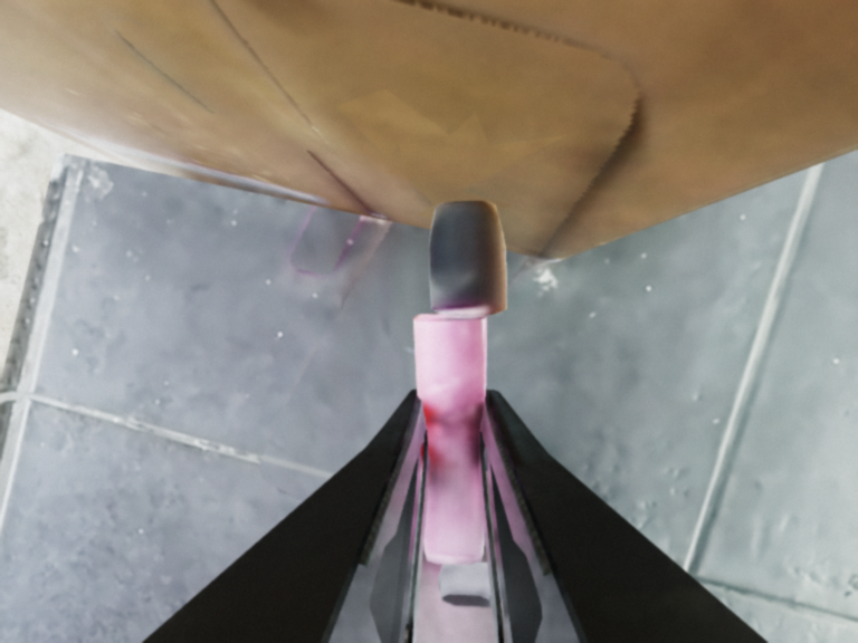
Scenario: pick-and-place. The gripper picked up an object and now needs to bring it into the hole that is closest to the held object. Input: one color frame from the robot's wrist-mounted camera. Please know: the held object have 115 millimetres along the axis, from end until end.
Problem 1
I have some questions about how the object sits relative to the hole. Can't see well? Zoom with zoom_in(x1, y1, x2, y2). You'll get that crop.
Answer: zoom_in(260, 313, 590, 643)
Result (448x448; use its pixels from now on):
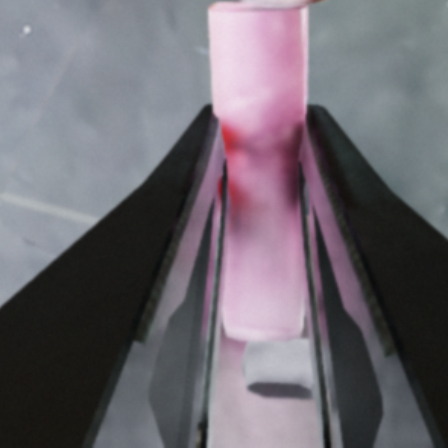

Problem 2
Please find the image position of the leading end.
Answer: (263, 322)

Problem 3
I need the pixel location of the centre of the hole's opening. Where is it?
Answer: (285, 366)

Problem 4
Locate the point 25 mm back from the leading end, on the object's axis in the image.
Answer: (261, 244)

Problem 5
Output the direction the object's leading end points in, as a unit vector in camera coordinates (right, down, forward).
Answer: [0.04, 0.96, 0.29]

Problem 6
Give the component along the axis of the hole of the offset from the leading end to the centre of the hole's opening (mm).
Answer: 5

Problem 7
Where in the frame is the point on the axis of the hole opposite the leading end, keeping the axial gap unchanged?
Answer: (287, 356)

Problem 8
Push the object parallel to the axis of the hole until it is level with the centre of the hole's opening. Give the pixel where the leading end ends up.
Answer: (262, 332)

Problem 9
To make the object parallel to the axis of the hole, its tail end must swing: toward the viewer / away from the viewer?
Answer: toward

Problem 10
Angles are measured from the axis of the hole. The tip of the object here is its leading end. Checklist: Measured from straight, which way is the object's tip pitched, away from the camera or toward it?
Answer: The tip is pitched 13° toward the camera.

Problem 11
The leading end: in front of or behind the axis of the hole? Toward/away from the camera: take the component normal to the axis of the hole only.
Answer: behind

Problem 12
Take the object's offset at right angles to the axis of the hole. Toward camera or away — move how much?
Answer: 6 mm toward the camera.

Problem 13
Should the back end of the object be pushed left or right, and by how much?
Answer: Right, 6°

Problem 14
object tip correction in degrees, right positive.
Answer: -6
